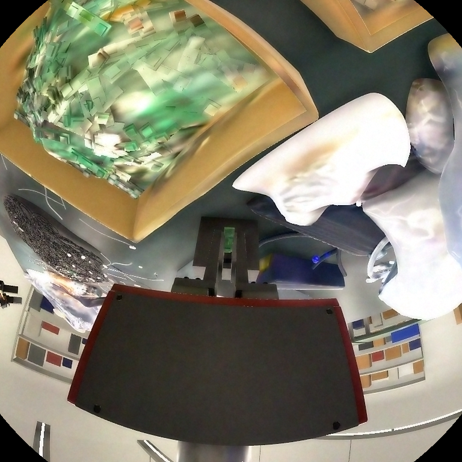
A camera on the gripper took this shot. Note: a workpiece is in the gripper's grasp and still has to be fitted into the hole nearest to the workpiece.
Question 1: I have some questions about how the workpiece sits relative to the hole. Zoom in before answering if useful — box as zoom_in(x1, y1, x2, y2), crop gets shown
zoom_in(190, 200, 290, 300)
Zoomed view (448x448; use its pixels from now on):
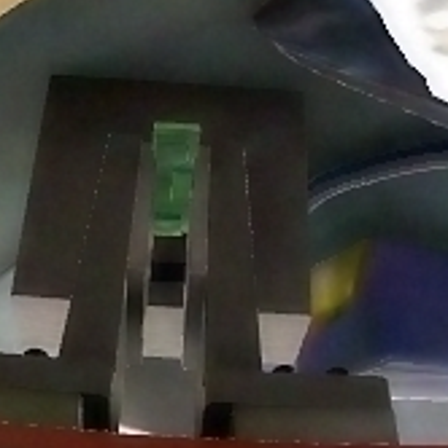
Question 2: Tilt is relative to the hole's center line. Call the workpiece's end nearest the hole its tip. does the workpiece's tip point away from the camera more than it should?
yes
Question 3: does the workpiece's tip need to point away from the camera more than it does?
no
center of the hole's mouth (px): (168, 271)
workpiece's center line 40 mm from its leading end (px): (176, 129)
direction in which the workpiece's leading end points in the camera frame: [-0.04, 0.57, 0.82]
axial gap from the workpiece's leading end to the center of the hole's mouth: 15.3 mm
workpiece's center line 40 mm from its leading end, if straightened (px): (178, 120)
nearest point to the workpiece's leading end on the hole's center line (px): (170, 238)
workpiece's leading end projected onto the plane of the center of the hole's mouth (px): (168, 265)
